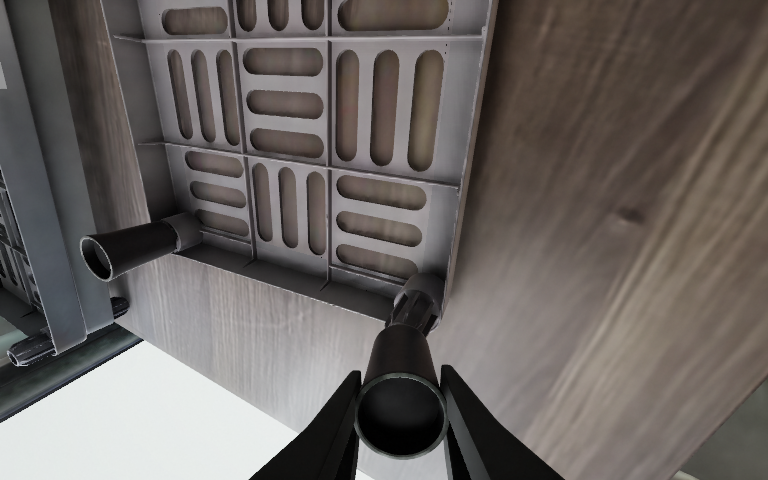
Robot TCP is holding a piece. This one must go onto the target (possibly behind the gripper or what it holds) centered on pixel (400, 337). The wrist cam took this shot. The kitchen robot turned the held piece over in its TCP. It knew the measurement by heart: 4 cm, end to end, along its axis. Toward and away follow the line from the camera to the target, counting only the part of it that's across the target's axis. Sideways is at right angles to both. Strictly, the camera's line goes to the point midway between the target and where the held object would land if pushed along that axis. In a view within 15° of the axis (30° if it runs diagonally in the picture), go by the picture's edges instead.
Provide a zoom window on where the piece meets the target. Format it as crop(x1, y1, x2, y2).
crop(290, 280, 440, 430)
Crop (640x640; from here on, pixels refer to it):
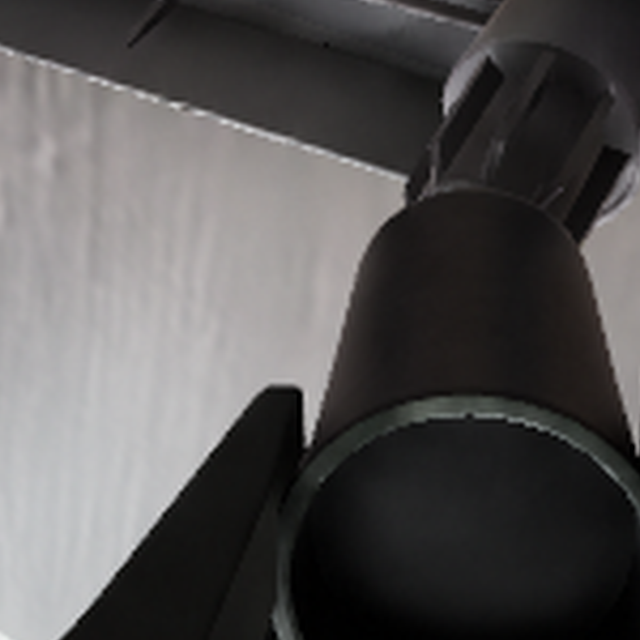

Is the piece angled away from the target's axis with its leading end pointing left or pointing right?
Left

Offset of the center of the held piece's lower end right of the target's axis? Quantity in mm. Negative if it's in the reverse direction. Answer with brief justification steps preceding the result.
Leading end at (473, 293), target at (473, 244)
Gap along the axis ≈ 5.9 mm
Pushed straight on, it lands at (493, 256)
Its miss has a component of 23.7 px right
Scale that way ≈ 10.28 px/mm
Offset = 23.7 / 10.28 = 2.3 mm
=> 2.3

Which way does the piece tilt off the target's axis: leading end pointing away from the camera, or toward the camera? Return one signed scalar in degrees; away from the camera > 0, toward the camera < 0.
19
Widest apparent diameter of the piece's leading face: 237 px
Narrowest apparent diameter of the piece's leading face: 219 px
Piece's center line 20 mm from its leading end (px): (472, 414)
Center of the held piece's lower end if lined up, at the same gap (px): (451, 280)
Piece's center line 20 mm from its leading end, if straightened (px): (389, 442)
